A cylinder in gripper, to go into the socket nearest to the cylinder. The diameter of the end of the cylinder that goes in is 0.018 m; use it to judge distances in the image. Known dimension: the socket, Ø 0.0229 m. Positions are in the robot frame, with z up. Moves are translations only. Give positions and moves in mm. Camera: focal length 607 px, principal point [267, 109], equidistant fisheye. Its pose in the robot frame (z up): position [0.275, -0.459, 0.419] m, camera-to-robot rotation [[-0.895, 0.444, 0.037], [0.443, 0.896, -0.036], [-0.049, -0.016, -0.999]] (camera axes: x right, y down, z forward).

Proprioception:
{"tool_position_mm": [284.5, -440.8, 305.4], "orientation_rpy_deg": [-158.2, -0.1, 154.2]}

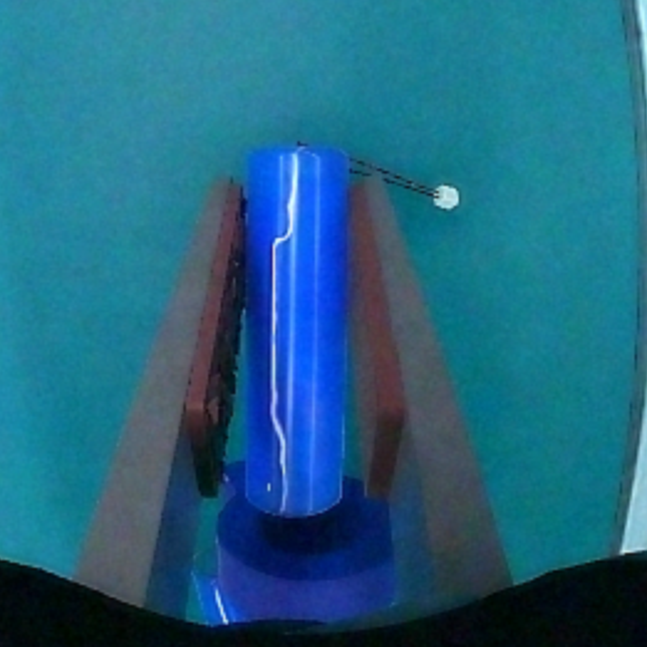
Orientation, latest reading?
[-158.2, -0.1, 154.2]
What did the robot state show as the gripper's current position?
[284.5, -440.8, 305.4]
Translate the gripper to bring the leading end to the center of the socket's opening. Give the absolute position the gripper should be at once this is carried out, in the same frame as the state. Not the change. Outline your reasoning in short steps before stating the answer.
Now at [284.5, -440.8, 305.4]
Move by [1.3, 11.5, -6.4]
x: 284.5 + 1.3 = 285.8
y: -440.8 + 11.5 = -429.3
z: 305.4 - 6.4 = 299.0
=> [285.8, -429.3, 299.0]
